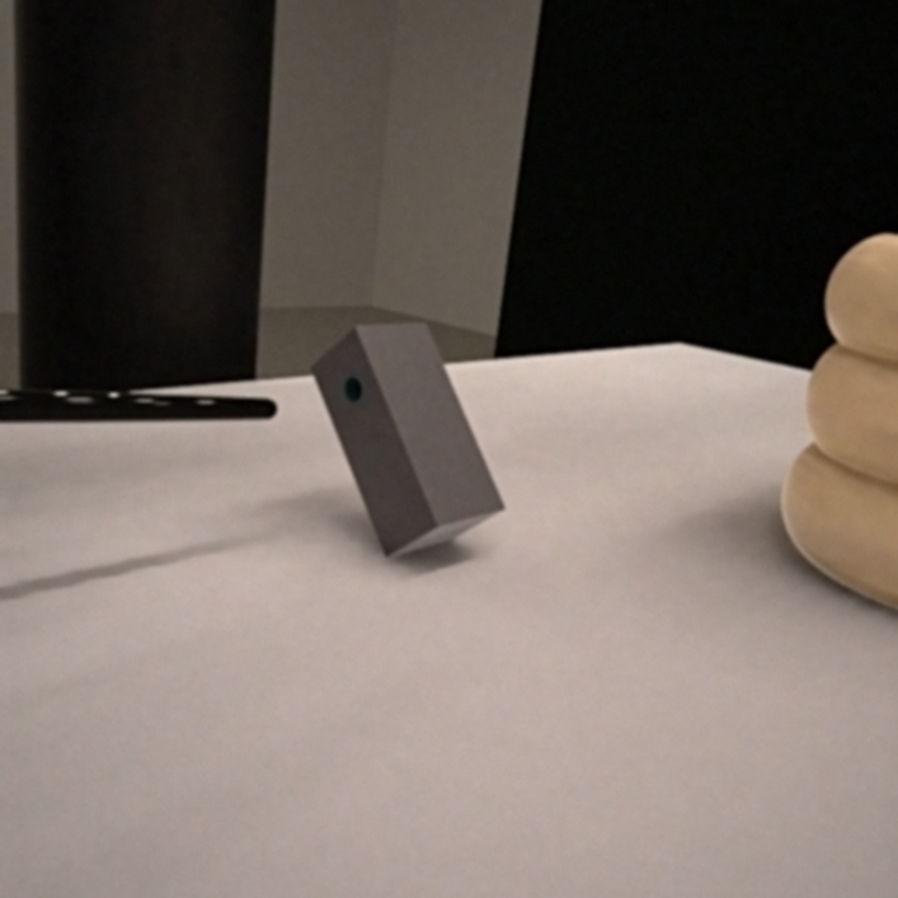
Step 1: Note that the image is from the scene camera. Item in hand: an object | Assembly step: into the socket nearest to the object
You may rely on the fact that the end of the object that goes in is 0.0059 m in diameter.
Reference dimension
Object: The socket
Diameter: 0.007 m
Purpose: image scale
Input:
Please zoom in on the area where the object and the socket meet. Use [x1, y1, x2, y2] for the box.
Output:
[180, 290, 400, 510]
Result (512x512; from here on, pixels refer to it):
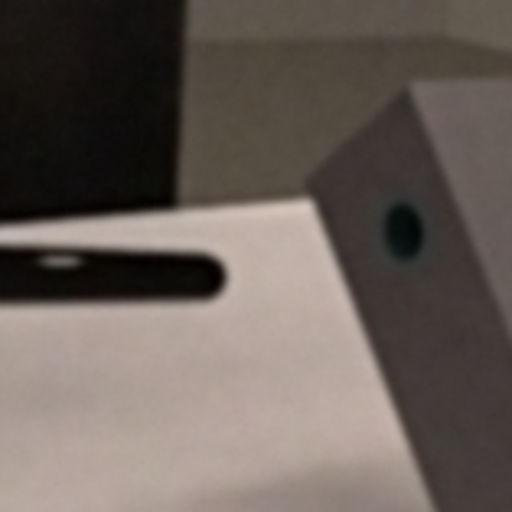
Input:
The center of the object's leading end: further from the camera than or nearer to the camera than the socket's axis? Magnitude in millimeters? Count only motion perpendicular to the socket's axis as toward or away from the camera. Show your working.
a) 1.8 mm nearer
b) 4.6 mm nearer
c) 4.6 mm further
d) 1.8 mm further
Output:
Leading end at (223, 277), socket at (403, 232)
Gap along the axis ≈ 27.8 mm
Pushed straight in, it lands at (416, 255)
Its miss has a component of 10.3 px nearer to the camera
Scale that way ≈ 5.65 px/mm
Offset = 10.3 / 5.65 = 1.8 mm
Answer: a
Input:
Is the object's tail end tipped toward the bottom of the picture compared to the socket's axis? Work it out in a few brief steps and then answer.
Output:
Leading end at (223, 277)
20 mm back along its center line: (63, 275)
If it were straight, that would be at (61, 296)
The difference has a component of 20.1 px toward the top of the picture
At about 10.01 px/mm, that's 20.1 / 10.01 = 2.0 mm
Its tail end leans asin(2.0 / 20) = 6° that way, so its leading end points toward the bottom of the picture
Answer: no
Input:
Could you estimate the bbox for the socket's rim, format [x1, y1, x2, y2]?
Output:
[383, 202, 423, 262]
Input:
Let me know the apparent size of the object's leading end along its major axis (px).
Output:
45 px
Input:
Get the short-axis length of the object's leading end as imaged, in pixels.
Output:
28 px
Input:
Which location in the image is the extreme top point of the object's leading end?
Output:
(222, 255)
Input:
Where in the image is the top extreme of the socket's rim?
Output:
(399, 202)
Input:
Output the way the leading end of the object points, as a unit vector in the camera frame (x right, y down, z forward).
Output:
[0.67, -0.02, 0.75]
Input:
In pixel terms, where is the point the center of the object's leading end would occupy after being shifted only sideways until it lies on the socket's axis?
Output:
(209, 252)
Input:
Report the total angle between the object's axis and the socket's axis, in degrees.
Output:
6°
